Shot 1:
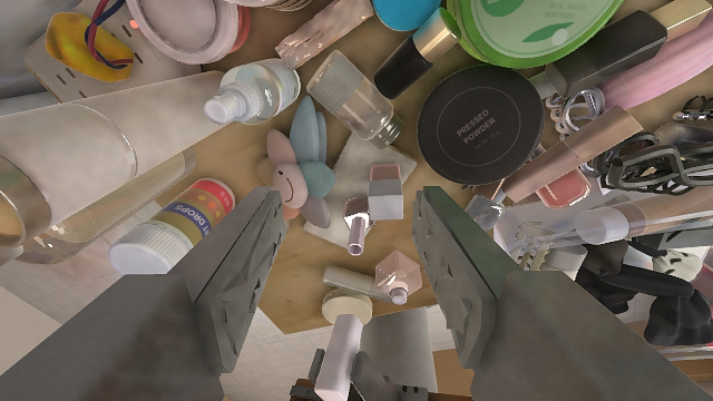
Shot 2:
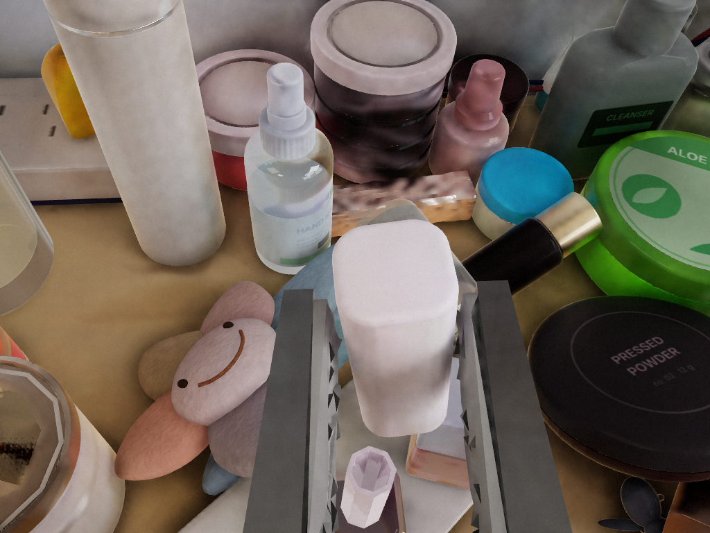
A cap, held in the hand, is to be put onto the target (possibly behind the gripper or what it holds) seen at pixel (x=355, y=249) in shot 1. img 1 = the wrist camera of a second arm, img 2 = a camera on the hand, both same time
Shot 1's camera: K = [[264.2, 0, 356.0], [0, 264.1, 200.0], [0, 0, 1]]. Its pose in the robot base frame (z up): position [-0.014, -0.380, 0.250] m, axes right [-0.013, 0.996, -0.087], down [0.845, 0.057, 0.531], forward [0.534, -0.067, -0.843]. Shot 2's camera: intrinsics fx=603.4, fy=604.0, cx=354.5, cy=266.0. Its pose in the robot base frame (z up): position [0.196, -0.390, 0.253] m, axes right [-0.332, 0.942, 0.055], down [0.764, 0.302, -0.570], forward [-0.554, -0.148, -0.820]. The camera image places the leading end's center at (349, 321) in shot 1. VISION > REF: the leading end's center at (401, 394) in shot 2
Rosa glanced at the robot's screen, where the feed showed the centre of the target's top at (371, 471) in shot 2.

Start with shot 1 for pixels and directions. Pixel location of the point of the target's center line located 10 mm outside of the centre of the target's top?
(354, 258)
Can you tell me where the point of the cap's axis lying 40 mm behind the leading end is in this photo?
(331, 389)
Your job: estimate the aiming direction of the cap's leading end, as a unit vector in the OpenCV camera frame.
[0.22, -0.56, 0.80]
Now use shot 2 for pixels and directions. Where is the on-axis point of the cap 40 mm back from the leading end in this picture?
(394, 280)
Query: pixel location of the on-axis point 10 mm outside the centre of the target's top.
(374, 460)
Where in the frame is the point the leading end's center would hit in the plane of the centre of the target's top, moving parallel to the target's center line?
(374, 486)
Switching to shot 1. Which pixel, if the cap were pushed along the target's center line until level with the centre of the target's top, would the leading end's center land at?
(357, 253)
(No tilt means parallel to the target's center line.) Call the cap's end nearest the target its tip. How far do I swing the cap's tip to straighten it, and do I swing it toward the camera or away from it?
4°, away from the camera
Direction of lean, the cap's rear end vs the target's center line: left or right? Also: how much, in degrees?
left, 7°
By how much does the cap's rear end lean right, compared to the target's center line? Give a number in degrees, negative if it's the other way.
-7
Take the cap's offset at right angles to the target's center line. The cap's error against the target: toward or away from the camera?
Away
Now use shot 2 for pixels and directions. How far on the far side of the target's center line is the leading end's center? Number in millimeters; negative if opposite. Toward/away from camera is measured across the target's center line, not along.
-3.8
